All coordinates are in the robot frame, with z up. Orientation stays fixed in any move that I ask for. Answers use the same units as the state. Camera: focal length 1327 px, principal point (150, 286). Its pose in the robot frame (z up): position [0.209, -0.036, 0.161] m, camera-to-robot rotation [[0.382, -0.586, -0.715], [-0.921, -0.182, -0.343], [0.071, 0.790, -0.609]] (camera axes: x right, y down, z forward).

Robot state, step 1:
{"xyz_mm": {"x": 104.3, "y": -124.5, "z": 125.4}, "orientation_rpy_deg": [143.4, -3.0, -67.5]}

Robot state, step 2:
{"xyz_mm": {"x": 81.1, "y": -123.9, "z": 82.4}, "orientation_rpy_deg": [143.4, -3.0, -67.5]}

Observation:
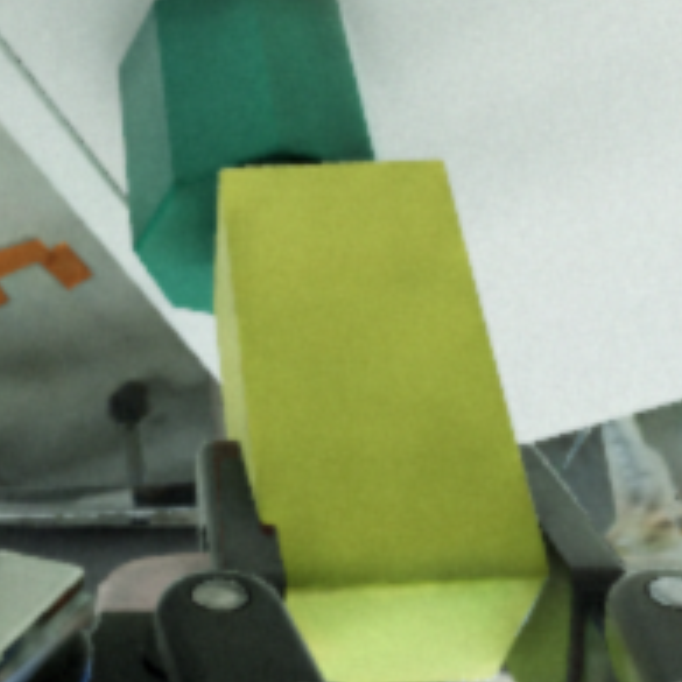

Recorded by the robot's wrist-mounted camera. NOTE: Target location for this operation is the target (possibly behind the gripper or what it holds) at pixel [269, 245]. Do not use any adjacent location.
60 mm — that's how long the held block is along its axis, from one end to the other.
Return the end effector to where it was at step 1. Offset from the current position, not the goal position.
{"x": 23.2, "y": -0.6, "z": 43.0}

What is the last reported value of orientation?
[143.4, -3.0, -67.5]

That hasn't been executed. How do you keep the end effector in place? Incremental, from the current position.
{"x": 0.0, "y": 0.0, "z": 0.0}
